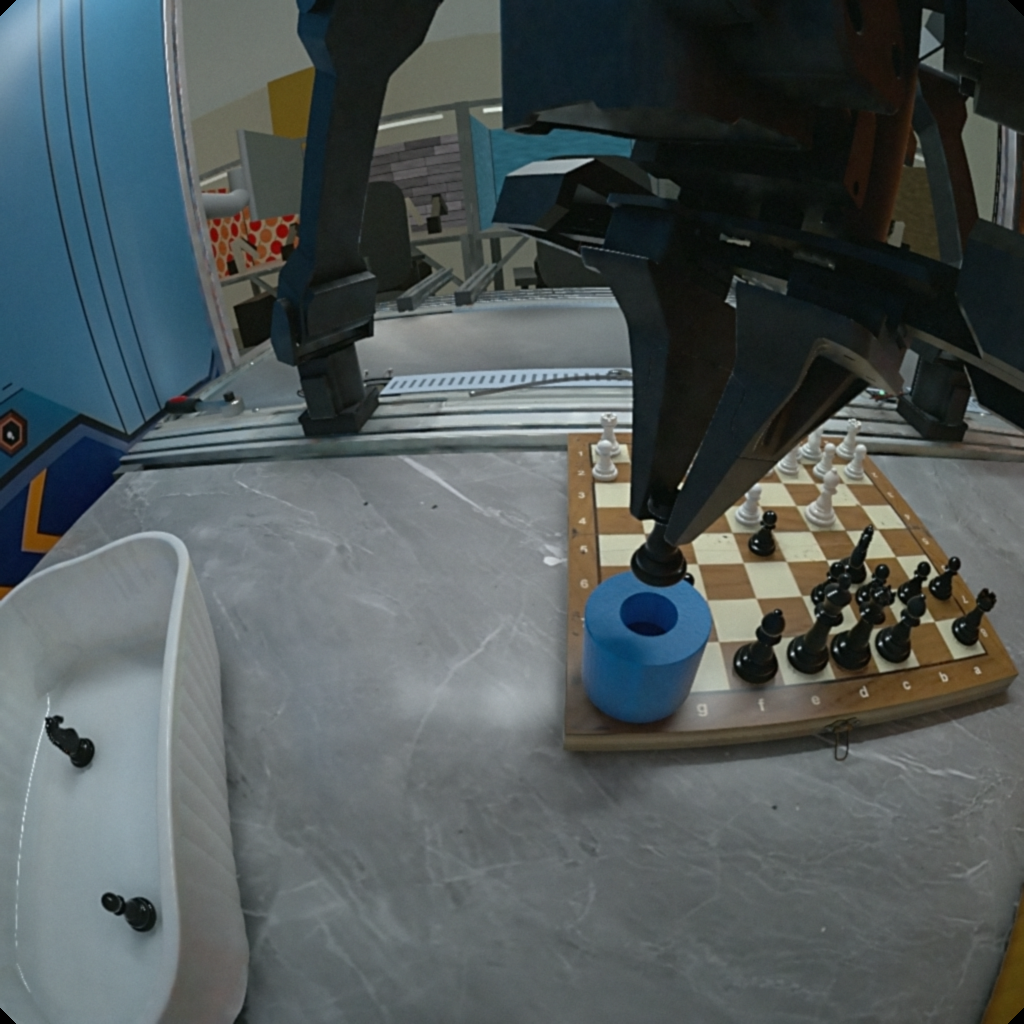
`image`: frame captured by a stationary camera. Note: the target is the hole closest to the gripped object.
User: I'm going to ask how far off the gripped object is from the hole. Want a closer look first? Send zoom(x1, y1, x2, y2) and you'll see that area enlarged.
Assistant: zoom(500, 430, 780, 710)
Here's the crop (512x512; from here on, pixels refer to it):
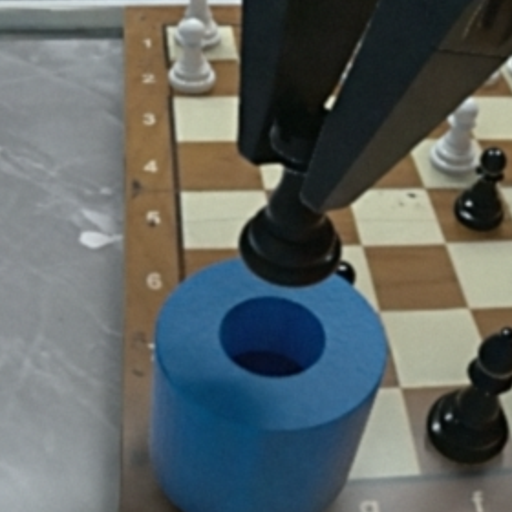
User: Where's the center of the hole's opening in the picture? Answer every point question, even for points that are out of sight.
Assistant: [272, 335]
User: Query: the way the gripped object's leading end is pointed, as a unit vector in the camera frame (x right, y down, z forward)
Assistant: [0.07, 0.80, 0.59]
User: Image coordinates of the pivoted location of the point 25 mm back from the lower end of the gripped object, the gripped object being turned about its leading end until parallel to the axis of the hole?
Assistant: [306, 137]
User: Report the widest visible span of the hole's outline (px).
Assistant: 108 px
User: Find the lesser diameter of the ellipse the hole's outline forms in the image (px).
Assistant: 81 px
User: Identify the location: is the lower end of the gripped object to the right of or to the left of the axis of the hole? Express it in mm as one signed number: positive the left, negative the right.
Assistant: -0.6
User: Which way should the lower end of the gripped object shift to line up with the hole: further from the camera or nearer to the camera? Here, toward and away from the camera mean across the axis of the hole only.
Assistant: Further
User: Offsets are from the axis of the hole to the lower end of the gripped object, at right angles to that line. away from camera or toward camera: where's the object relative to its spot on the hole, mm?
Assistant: toward camera, 3.0 mm
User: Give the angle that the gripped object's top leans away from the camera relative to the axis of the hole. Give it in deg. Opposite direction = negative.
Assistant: 0
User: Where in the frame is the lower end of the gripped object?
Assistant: [289, 253]
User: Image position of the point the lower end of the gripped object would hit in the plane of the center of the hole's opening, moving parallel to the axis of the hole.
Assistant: [273, 346]
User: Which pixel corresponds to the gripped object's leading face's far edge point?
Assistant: [294, 219]
